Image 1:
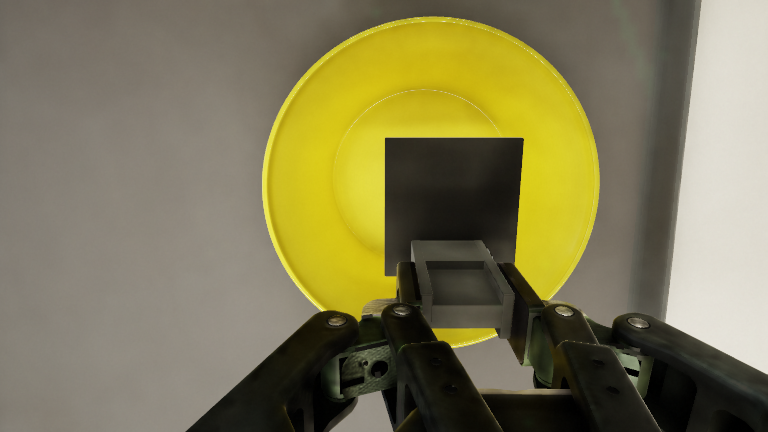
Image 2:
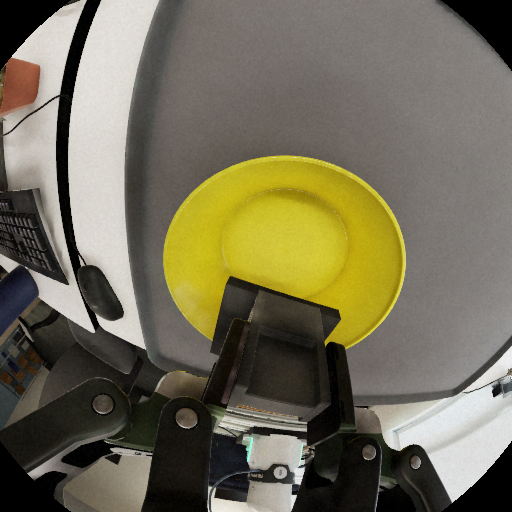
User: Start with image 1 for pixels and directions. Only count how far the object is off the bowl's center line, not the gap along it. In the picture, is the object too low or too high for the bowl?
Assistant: It's too high in the picture.

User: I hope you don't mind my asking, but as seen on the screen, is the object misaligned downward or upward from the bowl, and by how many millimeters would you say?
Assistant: Upward, 2.9 mm

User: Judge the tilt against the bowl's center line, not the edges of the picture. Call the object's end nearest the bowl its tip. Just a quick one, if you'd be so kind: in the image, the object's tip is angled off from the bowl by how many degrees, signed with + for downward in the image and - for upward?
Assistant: -5°

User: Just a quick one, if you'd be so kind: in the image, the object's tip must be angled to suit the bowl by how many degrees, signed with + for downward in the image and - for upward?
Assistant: +5°

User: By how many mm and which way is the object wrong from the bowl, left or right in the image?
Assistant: 7.5 mm right

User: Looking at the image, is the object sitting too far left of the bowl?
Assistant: No

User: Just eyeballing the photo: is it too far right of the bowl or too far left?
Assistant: It's too far right.

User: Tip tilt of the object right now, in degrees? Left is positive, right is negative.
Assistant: +3°
